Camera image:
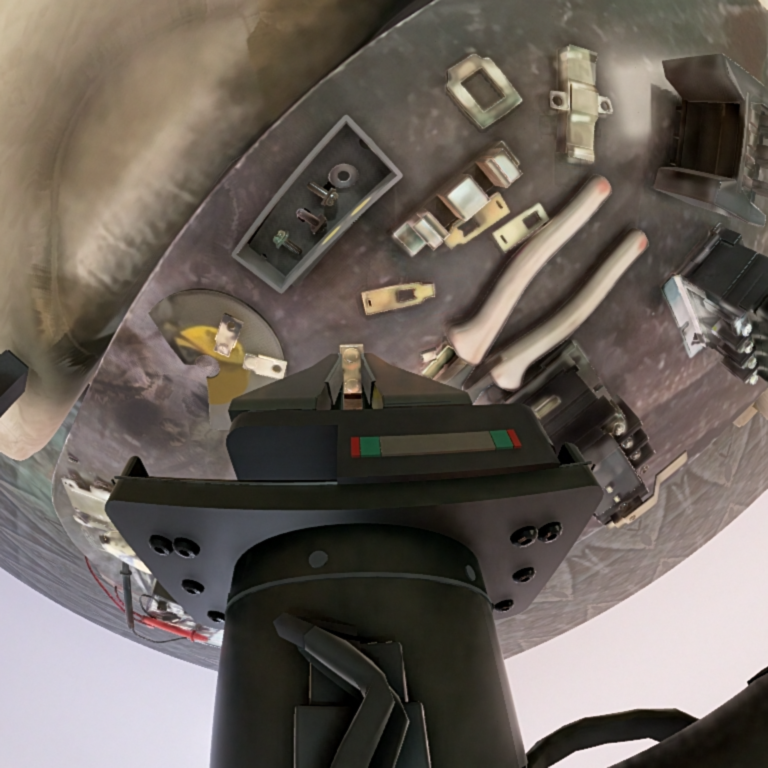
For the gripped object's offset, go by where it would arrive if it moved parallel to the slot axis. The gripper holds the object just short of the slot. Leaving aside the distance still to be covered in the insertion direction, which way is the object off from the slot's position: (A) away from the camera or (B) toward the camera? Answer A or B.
B
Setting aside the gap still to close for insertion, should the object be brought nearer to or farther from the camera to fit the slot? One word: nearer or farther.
farther
